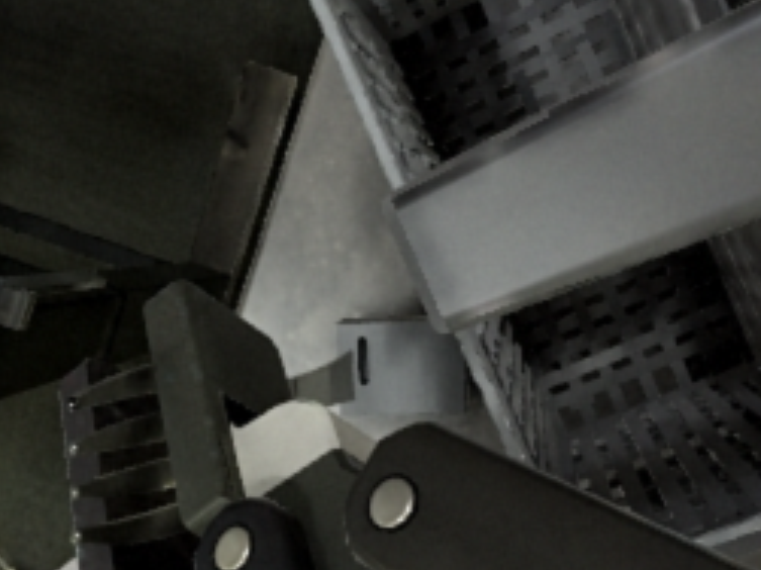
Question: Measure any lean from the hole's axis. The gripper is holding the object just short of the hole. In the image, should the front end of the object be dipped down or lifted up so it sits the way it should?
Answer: up
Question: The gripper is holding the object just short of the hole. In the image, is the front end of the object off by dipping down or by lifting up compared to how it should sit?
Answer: down
